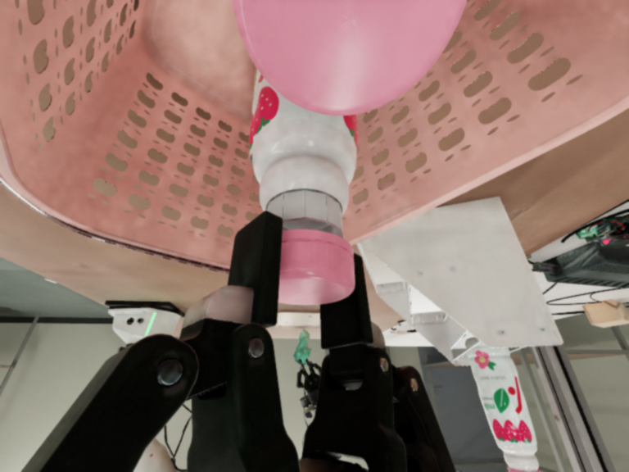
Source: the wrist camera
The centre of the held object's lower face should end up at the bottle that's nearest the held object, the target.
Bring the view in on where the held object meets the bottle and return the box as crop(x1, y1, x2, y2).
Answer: crop(210, 150, 390, 330)
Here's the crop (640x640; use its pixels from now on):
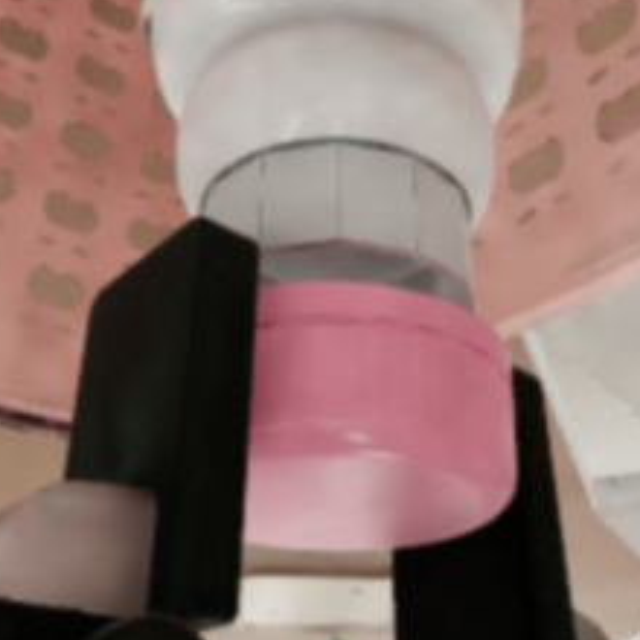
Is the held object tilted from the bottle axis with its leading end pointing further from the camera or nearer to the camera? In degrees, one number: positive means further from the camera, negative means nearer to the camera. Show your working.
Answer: Leading end at [334, 369]
10 mm back along its center line: [331, 451]
If it were straight, that would be at [333, 451]
The difference has a component of 0.5 px further from the camera
At about 3.28 px/mm, that's 0.5 / 3.28 = 0.2 mm
Its rear end leans asin(0.2 / 10) = 1° that way, so its leading end points nearer to the camera
=> -1
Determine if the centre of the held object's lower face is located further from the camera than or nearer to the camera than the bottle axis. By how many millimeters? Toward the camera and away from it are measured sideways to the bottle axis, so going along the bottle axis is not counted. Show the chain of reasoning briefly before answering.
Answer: Leading end at [334, 369], bottle at [336, 317]
Gap along the axis ≈ 8.7 mm
Pushed straight on, it lands at [335, 303]
Its miss has a component of 14.0 px nearer to the camera
Scale that way ≈ 4.05 px/mm
Offset = 14.0 / 4.05 = 3.5 mm
=> Nearer, 3.5 mm
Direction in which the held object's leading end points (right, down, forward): [0.01, -0.88, 0.48]
